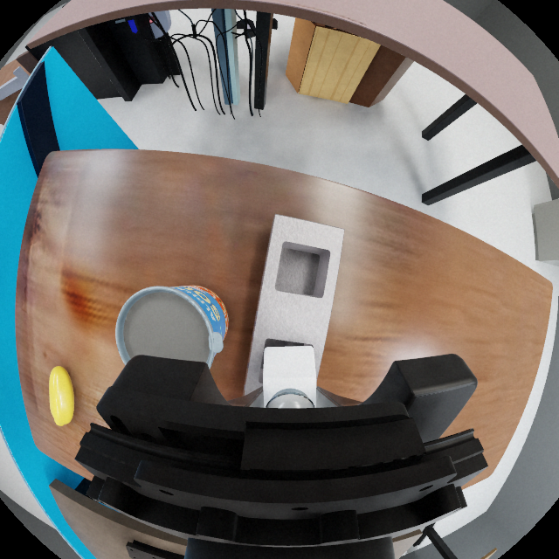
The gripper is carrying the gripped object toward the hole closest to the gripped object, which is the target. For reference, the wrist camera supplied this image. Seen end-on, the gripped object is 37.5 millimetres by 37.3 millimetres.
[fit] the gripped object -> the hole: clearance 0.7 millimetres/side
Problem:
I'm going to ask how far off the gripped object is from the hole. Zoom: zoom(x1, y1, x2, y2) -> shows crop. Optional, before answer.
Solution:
zoom(220, 300, 340, 420)
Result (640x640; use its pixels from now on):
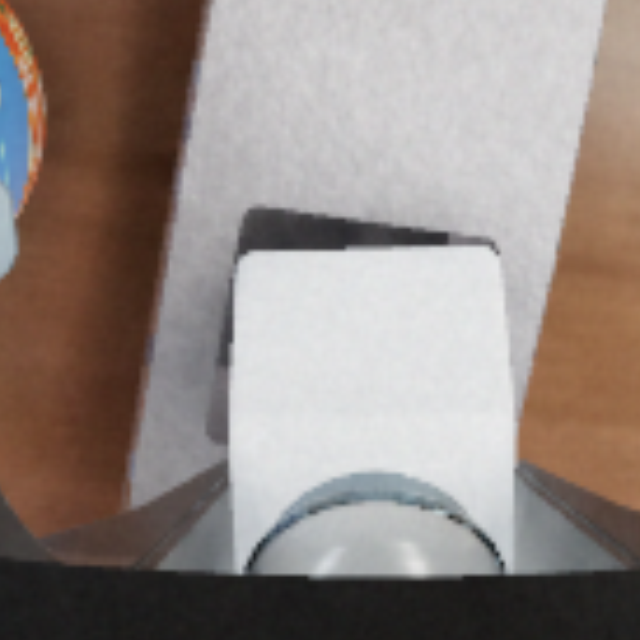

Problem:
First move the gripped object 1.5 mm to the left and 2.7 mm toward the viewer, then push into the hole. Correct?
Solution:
No. Swing the gripped object's rear end 7° to the right, pivoting on its leading end. Twist it 12° clockwise, as seen from its rear end. Then make that move, and push it straight in.

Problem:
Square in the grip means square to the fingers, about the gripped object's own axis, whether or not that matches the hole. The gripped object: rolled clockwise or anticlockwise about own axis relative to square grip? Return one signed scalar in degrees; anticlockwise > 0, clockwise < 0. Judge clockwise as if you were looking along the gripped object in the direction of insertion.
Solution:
2

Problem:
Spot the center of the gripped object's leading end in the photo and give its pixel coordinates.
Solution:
(370, 364)

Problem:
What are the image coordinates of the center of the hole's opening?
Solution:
(351, 344)

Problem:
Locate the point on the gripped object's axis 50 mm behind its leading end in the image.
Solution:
(374, 530)

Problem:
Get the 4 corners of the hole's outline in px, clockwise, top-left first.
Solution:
(244, 202), (502, 239), (451, 471), (202, 441)

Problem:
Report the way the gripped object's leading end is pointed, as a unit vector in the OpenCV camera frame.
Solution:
[0.03, -0.03, 1.00]

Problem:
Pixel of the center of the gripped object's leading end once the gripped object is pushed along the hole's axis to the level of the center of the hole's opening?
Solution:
(367, 356)
